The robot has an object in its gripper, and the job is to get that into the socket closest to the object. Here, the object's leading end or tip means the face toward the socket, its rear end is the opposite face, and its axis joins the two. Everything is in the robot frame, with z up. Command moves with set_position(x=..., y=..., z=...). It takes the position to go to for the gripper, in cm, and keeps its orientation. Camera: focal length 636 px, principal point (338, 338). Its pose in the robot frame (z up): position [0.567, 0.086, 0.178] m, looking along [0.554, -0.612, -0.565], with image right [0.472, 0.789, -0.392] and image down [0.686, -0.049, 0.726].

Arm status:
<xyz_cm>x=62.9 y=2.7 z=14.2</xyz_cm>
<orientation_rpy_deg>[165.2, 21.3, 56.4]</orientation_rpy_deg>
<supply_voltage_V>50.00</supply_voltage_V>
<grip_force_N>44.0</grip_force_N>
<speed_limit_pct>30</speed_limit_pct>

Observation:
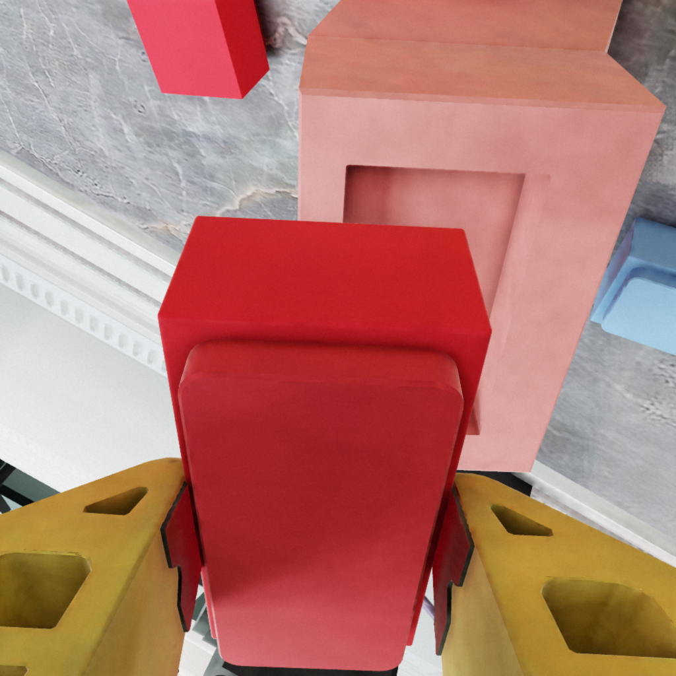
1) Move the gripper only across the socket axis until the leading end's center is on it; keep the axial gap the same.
set_position(x=65.2, y=3.7, z=13.7)
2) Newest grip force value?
44.0 N
